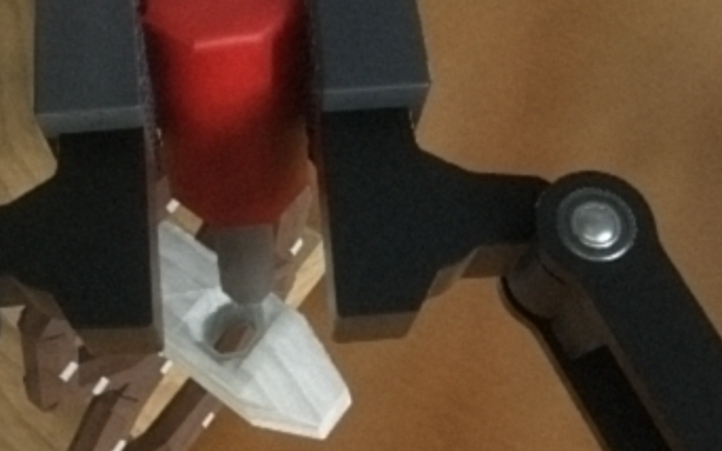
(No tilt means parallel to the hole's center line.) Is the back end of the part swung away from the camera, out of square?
Yes

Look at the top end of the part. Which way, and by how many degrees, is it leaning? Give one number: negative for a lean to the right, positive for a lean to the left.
-7°

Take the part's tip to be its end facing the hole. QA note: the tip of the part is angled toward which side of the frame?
Left

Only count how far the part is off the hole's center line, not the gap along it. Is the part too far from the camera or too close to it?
Too close to the camera, by 4.7 mm.

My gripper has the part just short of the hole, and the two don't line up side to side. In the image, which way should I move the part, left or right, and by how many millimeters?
Left, 3.7 mm
